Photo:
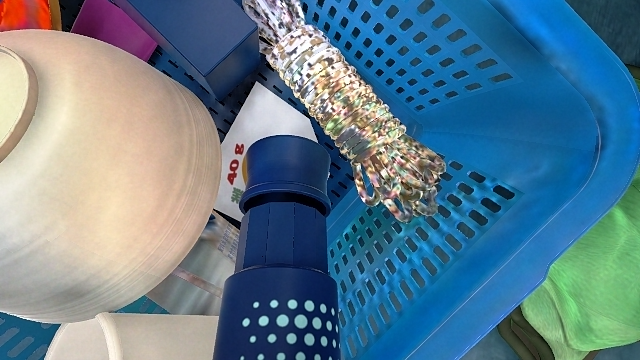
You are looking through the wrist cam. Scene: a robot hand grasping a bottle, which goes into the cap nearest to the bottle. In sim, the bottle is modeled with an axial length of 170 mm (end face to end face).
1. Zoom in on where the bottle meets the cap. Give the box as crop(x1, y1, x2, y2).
crop(120, 70, 410, 360)
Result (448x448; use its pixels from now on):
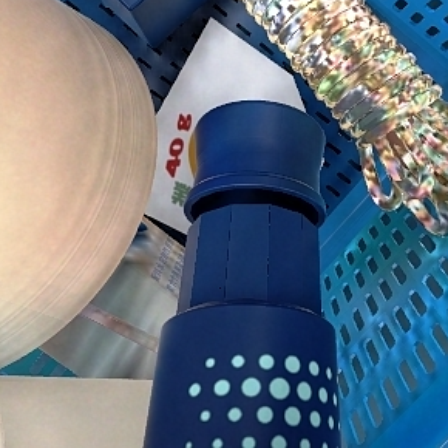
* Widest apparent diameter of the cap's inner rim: 128 px
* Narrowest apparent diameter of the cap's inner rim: 51 px
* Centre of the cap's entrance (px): (255, 217)
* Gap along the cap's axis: 9 mm
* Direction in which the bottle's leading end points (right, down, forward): [-0.02, -0.81, 0.58]
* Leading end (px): (254, 237)
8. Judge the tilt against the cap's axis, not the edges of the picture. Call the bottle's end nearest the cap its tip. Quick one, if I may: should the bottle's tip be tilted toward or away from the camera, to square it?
Toward
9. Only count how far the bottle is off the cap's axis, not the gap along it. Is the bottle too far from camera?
No
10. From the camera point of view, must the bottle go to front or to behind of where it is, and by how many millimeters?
To behind, 5 mm
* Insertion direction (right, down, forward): [0.01, -0.88, 0.48]
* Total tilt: 7 degrees
